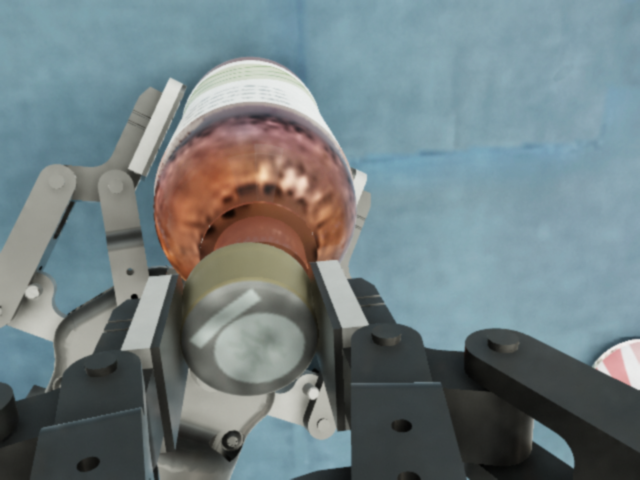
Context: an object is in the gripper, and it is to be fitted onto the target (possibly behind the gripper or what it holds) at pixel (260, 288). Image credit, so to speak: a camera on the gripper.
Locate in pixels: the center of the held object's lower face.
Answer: [248, 301]
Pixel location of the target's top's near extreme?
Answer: [260, 241]
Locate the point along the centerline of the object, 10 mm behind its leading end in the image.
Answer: [249, 323]
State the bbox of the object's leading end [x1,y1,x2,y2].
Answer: [182, 241, 312, 356]
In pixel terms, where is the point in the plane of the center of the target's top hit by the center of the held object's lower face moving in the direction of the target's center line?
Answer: [248, 289]
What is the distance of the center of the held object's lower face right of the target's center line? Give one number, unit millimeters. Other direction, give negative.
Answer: -3.0
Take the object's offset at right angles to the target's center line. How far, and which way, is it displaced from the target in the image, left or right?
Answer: 3.0 mm left
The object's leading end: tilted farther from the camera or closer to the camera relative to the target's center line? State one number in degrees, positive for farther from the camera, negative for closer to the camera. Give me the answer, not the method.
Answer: 1
